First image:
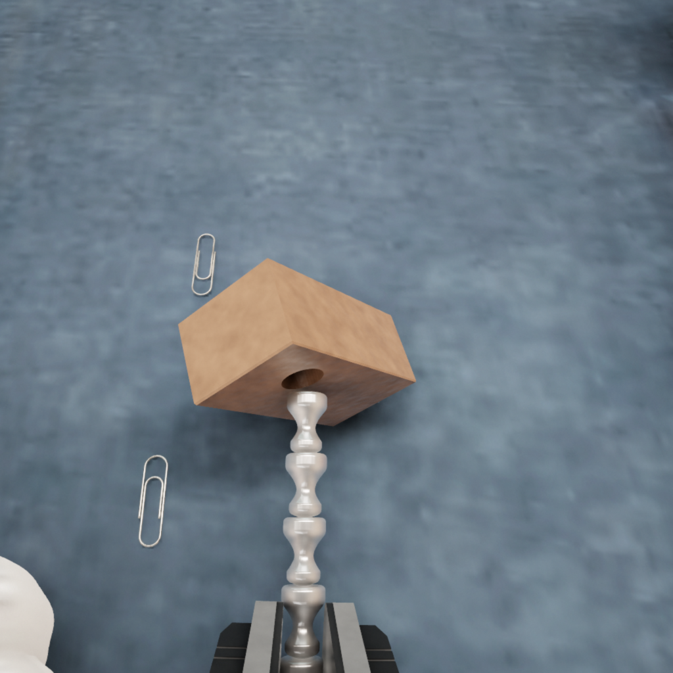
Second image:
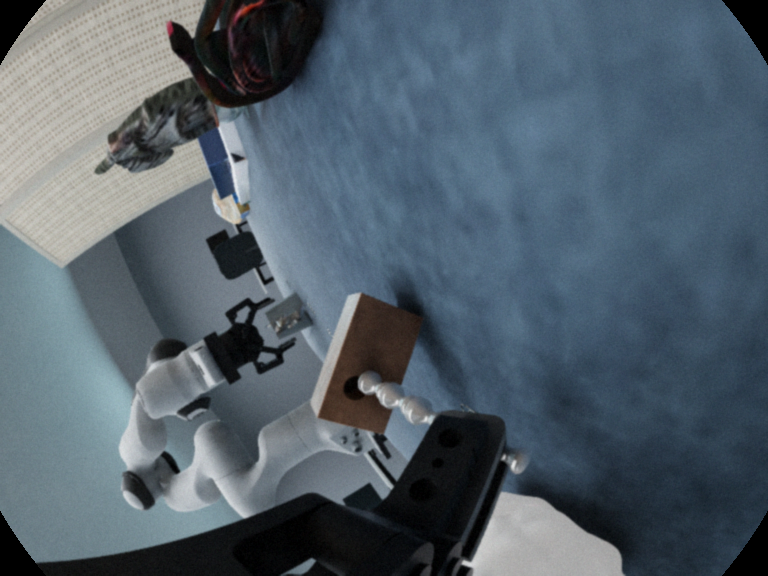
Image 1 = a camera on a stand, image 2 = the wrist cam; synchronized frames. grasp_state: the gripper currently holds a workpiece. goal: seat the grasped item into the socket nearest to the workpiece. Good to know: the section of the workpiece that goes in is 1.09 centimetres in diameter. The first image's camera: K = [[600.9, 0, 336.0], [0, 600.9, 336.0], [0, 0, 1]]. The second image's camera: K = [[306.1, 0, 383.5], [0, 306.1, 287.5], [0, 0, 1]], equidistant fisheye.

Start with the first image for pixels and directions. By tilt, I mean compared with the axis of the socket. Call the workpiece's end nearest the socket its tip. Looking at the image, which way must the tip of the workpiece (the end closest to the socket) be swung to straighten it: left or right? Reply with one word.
left
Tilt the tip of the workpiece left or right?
Left
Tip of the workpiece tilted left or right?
Right
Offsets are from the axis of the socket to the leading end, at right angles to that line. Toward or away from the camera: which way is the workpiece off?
Away from the camera
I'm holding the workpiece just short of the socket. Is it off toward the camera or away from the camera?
It's off away from the camera.
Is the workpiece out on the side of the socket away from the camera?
Yes
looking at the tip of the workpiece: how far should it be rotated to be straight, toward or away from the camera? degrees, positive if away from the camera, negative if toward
+8.1°
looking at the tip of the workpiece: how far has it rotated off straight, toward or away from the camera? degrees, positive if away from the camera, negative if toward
-8.1°
